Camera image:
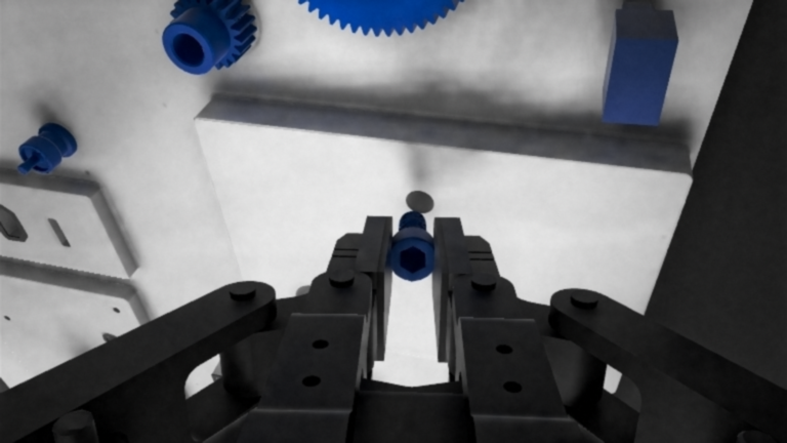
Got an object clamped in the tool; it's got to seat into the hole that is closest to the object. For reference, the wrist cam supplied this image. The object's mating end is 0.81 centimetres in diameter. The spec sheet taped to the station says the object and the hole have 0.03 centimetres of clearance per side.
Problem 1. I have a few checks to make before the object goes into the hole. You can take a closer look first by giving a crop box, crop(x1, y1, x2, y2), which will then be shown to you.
crop(310, 170, 480, 340)
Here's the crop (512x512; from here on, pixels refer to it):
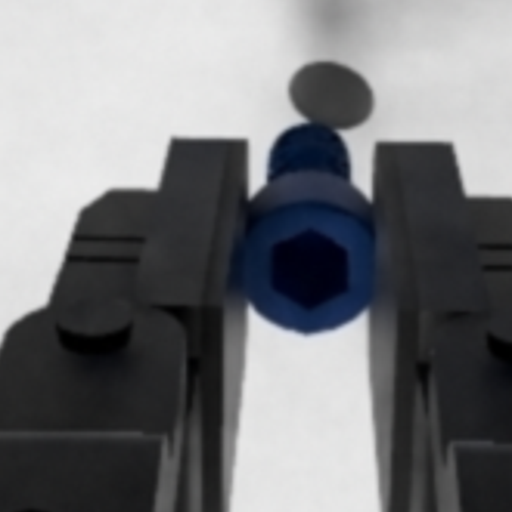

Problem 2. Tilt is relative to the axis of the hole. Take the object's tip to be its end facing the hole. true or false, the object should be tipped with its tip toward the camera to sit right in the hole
true
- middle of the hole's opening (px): (331, 96)
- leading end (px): (308, 159)
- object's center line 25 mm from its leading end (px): (309, 255)
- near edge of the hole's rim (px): (342, 66)
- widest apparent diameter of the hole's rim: 86 px
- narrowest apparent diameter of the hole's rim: 63 px
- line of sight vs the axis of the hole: 42°
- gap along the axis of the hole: 9.7 mm
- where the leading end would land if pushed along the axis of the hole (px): (330, 99)
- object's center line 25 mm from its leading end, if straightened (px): (243, 336)
